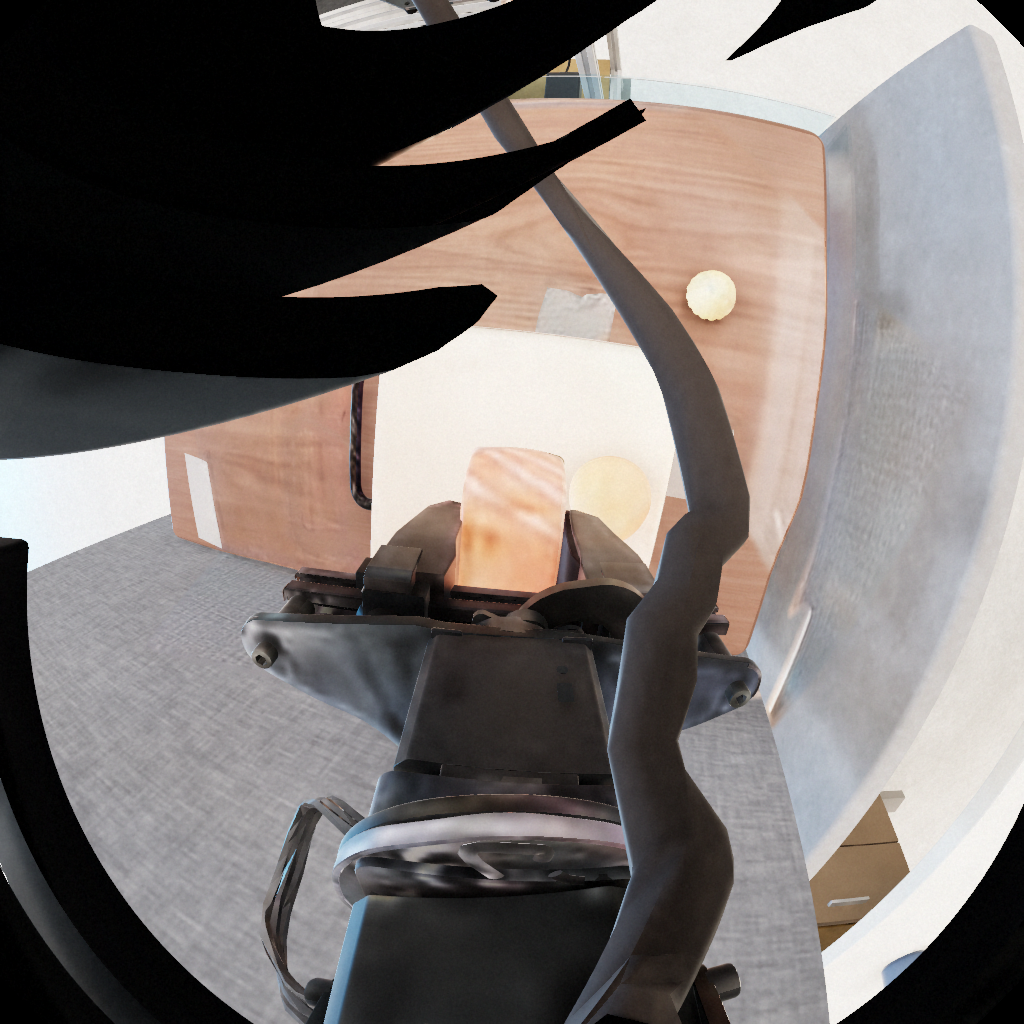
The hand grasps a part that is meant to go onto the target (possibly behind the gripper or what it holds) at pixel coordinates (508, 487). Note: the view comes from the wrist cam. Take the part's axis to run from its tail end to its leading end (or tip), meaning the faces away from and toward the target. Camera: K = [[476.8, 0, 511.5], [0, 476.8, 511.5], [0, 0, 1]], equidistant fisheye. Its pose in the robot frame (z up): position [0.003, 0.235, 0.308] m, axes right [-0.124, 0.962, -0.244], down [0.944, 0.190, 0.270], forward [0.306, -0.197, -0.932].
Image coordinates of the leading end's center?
(511, 526)
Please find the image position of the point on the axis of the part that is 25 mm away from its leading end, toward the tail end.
(509, 553)
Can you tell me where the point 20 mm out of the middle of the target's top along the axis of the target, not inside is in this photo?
(496, 497)
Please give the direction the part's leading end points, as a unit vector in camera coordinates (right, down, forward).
[0.02, -0.26, 0.97]
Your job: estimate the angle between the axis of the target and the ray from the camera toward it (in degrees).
20 deg
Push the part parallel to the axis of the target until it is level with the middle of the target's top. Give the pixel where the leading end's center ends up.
(549, 480)
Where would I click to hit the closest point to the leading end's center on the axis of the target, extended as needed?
(454, 534)
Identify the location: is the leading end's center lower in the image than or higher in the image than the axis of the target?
Higher
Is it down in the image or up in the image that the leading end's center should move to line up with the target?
Down
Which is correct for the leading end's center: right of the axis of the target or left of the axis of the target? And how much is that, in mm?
Right, 19 mm
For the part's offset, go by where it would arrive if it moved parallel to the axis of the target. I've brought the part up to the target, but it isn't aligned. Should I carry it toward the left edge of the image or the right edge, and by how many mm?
The left edge, 19 mm
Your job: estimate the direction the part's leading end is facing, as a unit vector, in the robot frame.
[0.05, -0.22, -0.97]
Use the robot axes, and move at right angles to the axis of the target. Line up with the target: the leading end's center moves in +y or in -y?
-y
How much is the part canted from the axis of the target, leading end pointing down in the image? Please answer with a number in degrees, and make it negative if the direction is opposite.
1
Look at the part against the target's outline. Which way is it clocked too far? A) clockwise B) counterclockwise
B
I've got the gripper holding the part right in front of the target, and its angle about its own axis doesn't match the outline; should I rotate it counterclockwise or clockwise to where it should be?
Rotate it 3° clockwise.
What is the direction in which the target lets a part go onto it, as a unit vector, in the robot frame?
[0.00, 0.00, -1.00]
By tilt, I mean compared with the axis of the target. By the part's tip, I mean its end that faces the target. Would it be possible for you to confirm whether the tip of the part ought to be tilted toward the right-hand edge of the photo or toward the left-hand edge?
It ought to be tilted toward the right-hand edge.
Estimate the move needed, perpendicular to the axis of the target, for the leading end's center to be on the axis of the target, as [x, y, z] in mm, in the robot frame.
[7.0, -18.7, 0.0]
